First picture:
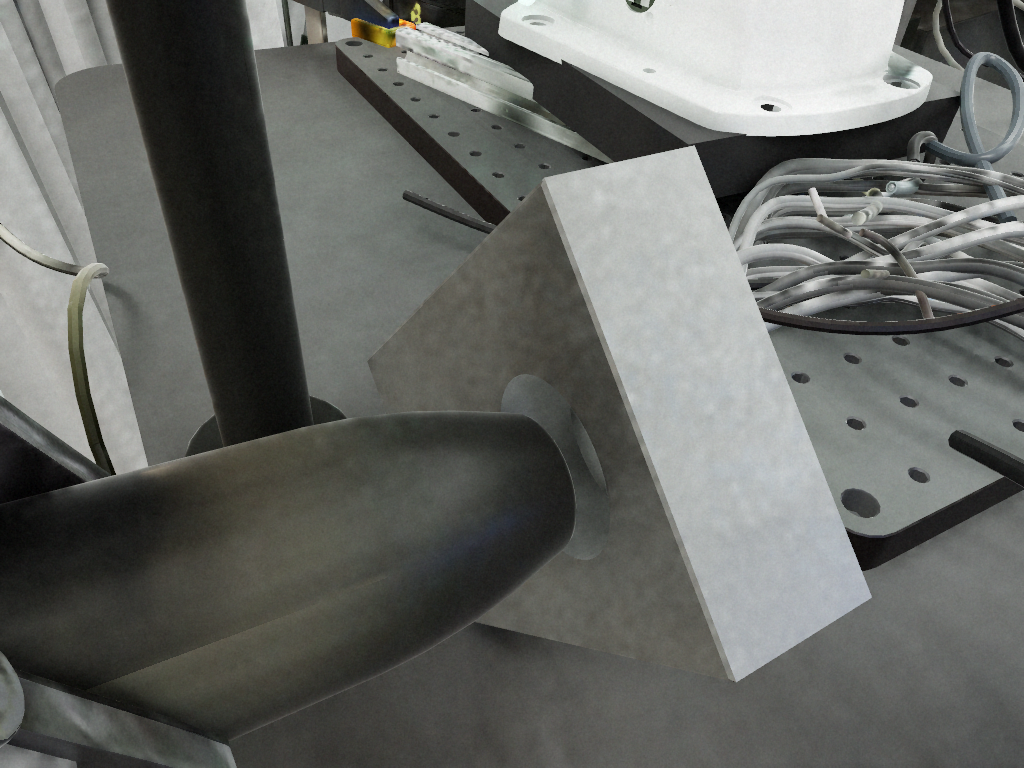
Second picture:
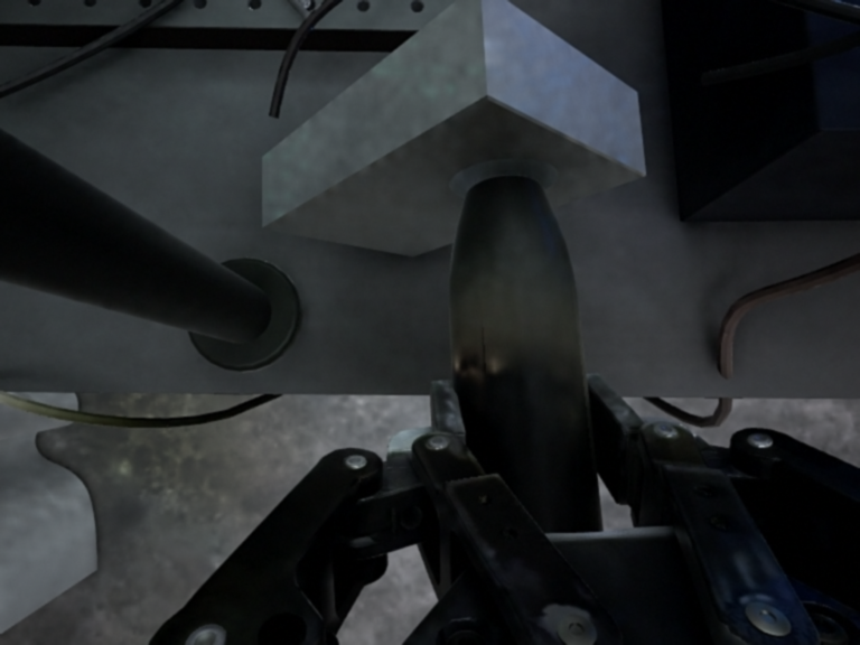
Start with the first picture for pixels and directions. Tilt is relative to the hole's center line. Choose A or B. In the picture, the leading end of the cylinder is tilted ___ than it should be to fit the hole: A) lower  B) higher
A

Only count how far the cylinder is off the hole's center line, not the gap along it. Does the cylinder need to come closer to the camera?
Yes.

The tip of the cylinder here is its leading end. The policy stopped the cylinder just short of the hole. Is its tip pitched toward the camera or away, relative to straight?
Its tip is pitched away from the camera.

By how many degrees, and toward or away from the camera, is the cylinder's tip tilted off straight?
4 degrees, away from the camera.

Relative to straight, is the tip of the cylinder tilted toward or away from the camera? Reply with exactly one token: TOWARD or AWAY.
AWAY

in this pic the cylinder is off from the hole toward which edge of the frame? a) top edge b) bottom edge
b
